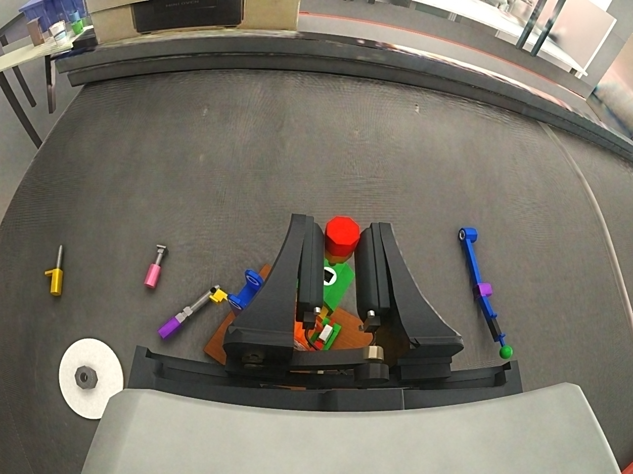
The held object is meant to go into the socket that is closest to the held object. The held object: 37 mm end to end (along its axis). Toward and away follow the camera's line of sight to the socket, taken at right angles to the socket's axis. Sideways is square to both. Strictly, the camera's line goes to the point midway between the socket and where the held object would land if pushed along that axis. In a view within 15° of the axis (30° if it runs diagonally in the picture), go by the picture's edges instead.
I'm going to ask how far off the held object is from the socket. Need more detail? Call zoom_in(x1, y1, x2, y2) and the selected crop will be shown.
zoom_in(270, 220, 370, 320)
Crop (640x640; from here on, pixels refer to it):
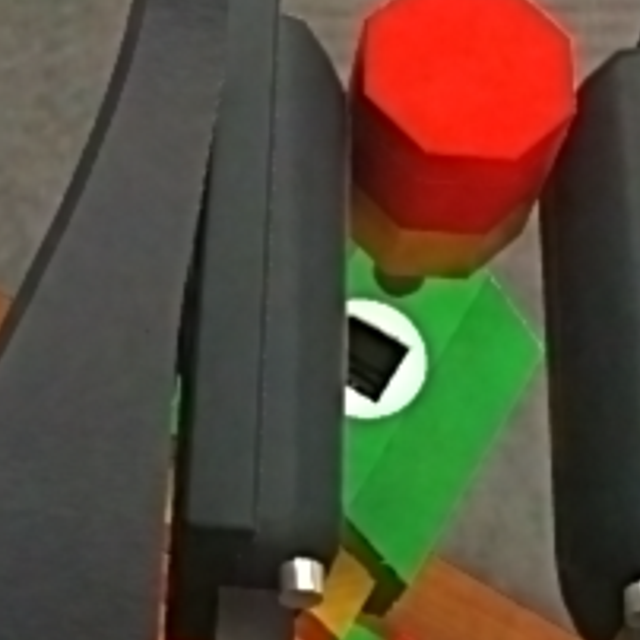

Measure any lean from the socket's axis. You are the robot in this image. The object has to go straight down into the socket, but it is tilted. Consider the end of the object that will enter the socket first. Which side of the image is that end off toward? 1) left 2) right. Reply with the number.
2

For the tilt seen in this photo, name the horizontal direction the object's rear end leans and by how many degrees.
Left, 1.6°

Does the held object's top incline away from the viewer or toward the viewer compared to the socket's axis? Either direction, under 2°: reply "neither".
neither

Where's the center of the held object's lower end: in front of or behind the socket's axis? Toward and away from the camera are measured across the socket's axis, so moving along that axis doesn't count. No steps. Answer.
in front

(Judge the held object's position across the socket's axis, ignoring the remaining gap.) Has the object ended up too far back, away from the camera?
No
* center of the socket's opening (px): [363, 357]
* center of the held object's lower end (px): [396, 281]
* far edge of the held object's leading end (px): [404, 260]
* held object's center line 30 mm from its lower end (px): [453, 111]
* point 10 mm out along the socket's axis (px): [379, 320]
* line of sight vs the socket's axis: 23.8°
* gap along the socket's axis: 25.0 mm
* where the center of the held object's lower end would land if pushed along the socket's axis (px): [354, 380]
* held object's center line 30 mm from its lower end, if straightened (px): [461, 122]
